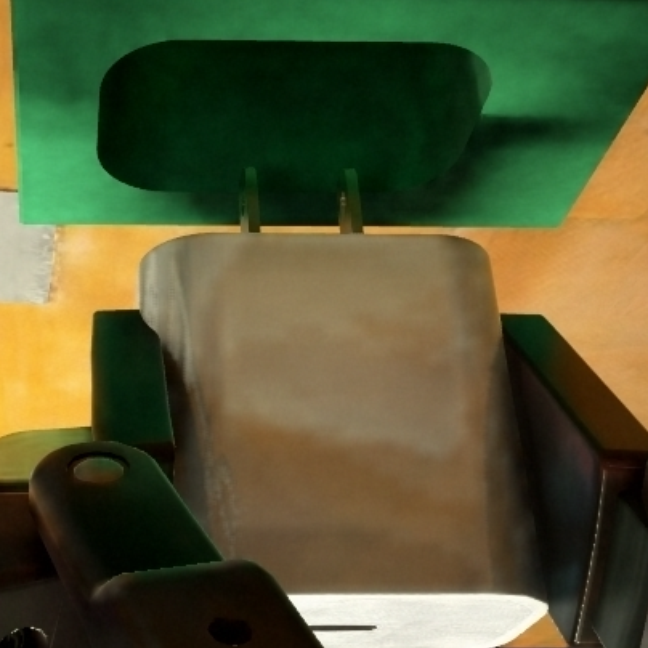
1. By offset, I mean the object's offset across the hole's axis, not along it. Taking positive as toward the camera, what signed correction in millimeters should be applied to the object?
+10.2 mm

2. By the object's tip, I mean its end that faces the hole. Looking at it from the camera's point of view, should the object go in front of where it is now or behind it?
front
